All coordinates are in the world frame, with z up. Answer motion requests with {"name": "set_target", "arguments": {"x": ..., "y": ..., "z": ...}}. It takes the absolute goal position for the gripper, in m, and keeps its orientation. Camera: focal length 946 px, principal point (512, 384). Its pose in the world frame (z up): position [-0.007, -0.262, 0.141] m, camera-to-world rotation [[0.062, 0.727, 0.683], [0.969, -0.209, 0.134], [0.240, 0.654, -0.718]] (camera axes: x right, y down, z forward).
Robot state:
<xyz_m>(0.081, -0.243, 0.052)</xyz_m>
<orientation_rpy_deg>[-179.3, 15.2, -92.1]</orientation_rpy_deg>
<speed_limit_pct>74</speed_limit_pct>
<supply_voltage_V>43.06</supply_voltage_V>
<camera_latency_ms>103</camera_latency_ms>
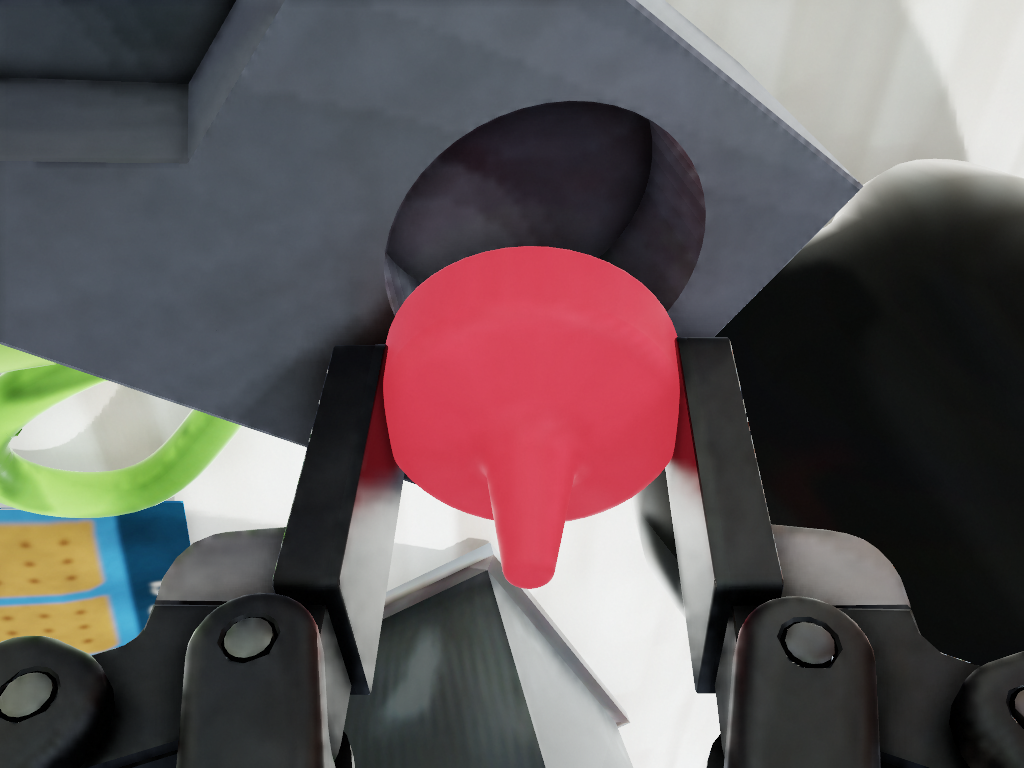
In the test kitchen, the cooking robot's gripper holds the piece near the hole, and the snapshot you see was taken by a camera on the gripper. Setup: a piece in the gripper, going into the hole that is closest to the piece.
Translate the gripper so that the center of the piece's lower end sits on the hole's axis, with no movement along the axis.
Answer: {"name": "set_target", "arguments": {"x": 0.068, "y": -0.238, "z": 0.052}}
